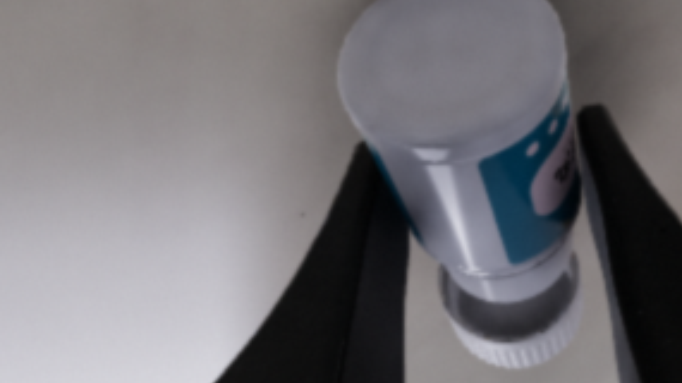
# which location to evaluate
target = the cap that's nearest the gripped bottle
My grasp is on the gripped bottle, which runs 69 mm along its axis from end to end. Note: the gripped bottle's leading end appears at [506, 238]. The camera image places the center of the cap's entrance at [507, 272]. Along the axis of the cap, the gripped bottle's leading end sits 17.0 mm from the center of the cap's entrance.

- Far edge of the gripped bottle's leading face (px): [489, 183]
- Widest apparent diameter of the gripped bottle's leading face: 133 px
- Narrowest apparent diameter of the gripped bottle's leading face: 120 px
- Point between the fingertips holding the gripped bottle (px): [483, 152]
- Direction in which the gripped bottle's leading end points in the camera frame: [0.21, 0.61, 0.76]
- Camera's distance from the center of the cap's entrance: 18.7 cm
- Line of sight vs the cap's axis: 26°
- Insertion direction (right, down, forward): [0.21, 0.62, 0.75]
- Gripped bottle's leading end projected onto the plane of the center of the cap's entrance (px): [515, 270]
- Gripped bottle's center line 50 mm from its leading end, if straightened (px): [467, 106]
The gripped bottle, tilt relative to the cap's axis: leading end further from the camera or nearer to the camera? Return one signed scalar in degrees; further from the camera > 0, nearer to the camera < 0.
1
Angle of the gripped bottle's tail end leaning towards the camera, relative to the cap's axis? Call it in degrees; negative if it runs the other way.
1
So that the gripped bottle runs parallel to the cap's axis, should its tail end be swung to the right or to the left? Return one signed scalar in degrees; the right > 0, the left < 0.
1
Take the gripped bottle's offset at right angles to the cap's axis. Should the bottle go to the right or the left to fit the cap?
It should go to the left.
